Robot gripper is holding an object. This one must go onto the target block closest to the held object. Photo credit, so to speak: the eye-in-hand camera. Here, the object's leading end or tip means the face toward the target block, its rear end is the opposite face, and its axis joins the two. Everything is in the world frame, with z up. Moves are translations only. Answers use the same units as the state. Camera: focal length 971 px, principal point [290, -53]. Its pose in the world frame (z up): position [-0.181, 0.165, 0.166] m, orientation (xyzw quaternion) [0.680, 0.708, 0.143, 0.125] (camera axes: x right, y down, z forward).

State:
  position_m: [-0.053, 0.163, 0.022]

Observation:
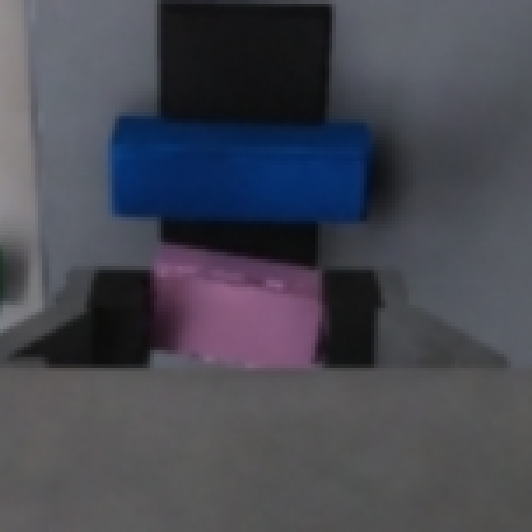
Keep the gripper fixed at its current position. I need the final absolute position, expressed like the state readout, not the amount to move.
[-0.053, 0.163, 0.022]
